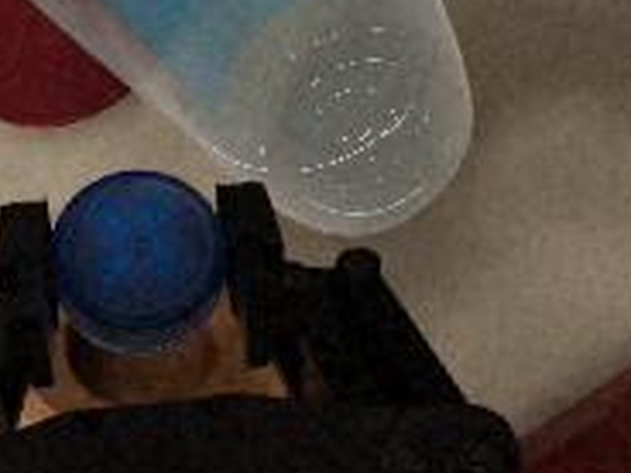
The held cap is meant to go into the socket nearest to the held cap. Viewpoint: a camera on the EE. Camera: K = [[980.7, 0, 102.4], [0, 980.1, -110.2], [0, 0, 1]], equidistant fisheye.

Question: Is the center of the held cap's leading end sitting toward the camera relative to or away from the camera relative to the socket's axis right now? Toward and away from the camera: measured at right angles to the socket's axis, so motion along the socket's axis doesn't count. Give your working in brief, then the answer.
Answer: Leading end at (139, 277), socket at (141, 339)
Gap along the axis ≈ 25.1 mm
Pushed straight in, it lands at (140, 330)
Its miss has a component of 9.0 px away from the camera
Scale that way ≈ 4.25 px/mm
Offset = 9.0 / 4.25 = 2.1 mm
Answer: Away
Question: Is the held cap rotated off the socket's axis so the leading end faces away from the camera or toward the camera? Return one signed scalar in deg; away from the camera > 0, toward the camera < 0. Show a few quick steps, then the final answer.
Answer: Leading end at (139, 277)
10 mm back along its center line: (138, 258)
If it were straight, that would be at (138, 252)
The difference has a component of 6.1 px toward the camera
At about 4.8 px/mm, that's 6.1 / 4.8 = 1.3 mm
Its tail end leans asin(1.3 / 10) = 7° that way, so its leading end points away from the camera
Answer: 7
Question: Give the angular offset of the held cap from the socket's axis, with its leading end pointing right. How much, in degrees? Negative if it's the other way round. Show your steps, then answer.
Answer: Leading end at (139, 277)
10 mm back along its center line: (138, 258)
If it were straight, that would be at (138, 252)
The difference has a component of 0.3 px left
At about 5.59 px/mm, that's 0.3 / 5.59 = 0.1 mm
Its tail end leans asin(0.1 / 10) = 1° that way, so its leading end points right
Answer: 1
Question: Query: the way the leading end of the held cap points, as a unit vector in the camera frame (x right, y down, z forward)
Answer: [0.05, 0.68, 0.74]
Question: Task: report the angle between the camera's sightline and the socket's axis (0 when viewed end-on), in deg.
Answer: 24 degrees
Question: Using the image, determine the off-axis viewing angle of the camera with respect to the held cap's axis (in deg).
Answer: 20 degrees
